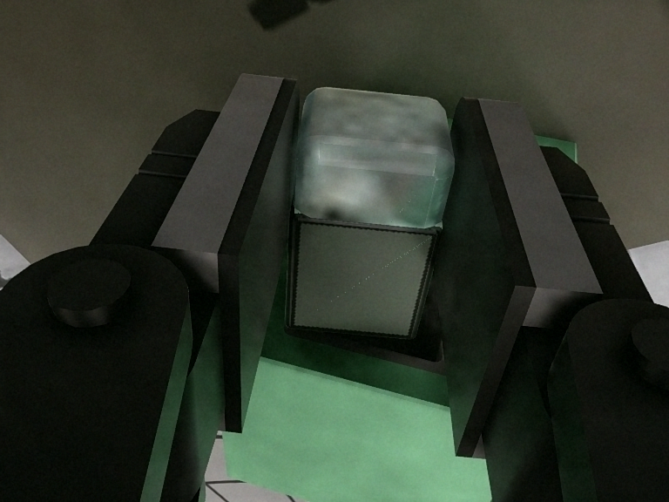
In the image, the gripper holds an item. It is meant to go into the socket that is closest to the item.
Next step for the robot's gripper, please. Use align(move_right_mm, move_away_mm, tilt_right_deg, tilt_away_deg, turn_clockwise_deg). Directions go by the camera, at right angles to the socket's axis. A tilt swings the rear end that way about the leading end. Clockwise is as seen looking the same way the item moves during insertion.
align(5.1, 2.0, -1, -1, 13)
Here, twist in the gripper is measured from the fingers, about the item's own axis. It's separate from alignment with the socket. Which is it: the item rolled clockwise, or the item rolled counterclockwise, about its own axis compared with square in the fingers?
counterclockwise
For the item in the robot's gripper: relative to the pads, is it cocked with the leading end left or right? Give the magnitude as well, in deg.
0°
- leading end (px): [351, 296]
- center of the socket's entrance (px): [382, 300]
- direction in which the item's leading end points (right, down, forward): [-0.09, 0.75, 0.66]
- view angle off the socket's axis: 44°
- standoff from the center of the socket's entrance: 1.9 mm
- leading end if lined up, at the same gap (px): [384, 292]
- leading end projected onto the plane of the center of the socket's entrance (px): [350, 305]
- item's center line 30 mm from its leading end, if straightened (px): [369, 133]
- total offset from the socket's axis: 5.5 mm
